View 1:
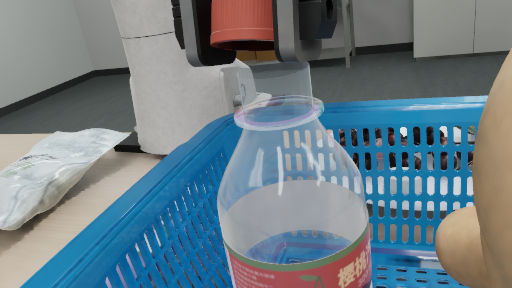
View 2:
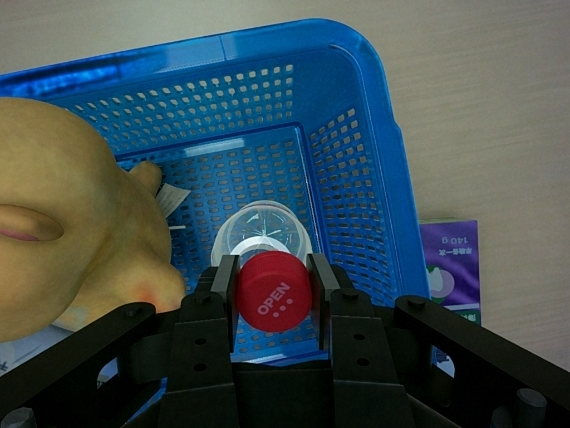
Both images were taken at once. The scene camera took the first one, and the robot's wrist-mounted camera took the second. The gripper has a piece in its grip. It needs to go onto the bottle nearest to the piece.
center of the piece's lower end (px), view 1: [253, 45]
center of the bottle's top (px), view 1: [278, 109]
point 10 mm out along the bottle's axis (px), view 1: [274, 81]
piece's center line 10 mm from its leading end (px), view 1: [253, 15]
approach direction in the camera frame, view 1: [0.15, 0.91, 0.39]
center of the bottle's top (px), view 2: [260, 270]
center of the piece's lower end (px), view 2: [273, 281]
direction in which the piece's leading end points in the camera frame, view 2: [-0.05, -0.39, 0.92]
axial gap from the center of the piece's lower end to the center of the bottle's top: 22.7 mm
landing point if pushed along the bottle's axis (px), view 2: [273, 270]
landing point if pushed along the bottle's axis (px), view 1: [263, 109]
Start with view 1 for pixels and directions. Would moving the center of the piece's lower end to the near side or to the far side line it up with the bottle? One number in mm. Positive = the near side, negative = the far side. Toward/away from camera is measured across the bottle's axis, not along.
2.9
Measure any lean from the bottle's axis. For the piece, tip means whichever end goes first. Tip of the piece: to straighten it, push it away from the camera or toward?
Away
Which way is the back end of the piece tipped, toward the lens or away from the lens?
Away from the lens
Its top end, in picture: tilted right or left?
right
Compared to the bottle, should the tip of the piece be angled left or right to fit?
Right.
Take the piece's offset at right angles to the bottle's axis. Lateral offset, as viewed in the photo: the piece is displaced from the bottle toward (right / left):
Left
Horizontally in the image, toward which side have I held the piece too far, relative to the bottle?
The left.
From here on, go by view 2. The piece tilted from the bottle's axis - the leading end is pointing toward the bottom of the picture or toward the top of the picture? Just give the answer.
up
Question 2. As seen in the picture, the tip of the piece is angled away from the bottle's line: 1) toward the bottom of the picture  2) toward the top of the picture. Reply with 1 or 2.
2
